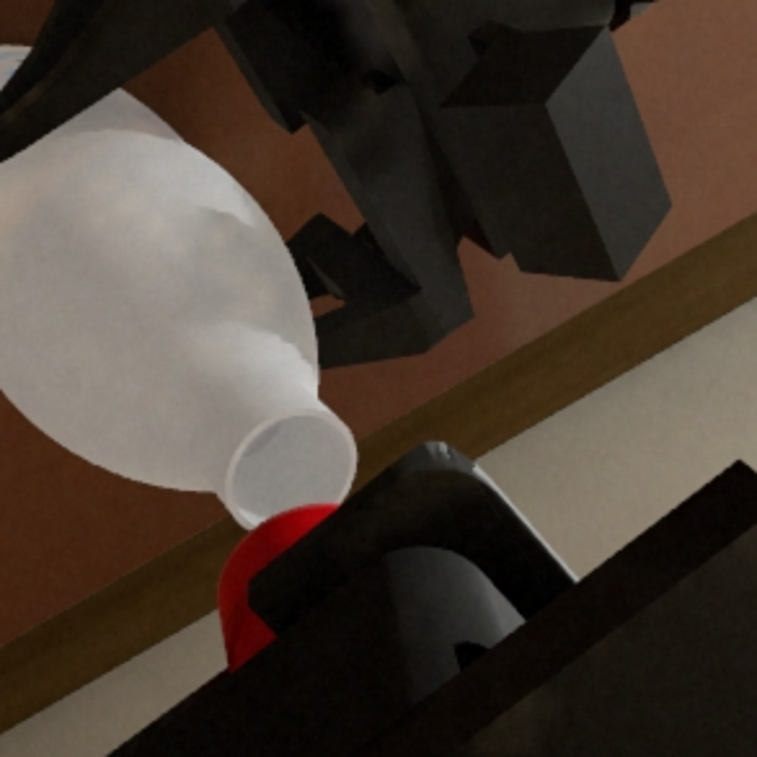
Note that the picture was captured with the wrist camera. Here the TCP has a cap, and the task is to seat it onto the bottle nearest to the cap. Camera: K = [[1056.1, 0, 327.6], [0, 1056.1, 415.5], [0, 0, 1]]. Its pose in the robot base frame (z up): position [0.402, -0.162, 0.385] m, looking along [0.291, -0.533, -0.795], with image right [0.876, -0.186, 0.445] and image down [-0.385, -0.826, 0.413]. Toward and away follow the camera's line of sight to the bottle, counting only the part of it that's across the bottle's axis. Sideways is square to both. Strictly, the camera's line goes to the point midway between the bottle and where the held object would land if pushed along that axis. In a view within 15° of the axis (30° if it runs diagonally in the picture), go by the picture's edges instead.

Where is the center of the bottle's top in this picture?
(293, 474)

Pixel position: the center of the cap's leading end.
(317, 587)

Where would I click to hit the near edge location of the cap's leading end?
(262, 520)

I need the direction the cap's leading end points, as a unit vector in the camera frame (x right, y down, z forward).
[-0.17, -0.44, 0.88]

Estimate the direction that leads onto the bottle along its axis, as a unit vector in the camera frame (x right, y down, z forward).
[-0.45, -0.41, 0.79]

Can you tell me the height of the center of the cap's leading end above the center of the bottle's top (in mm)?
21.0

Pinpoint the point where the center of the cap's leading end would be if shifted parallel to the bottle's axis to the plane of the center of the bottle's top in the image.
(263, 521)

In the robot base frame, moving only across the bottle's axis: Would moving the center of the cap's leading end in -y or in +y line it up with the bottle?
+y

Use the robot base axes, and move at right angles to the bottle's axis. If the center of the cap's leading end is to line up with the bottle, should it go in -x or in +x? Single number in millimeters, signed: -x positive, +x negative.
-7.2

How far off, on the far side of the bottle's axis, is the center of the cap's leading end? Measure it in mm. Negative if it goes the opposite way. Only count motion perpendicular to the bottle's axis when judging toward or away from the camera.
3.5

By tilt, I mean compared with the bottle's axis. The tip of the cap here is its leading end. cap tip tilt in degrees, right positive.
13

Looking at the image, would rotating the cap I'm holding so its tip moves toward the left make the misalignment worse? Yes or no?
No

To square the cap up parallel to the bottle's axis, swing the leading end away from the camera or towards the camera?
towards

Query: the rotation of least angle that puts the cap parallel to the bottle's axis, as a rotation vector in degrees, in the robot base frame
[4, 16, 0]

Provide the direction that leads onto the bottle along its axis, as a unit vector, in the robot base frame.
[0.00, 0.00, -1.00]

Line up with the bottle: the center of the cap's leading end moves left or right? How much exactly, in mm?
9.0 mm right

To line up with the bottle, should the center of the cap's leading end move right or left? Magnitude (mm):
9.0 mm right
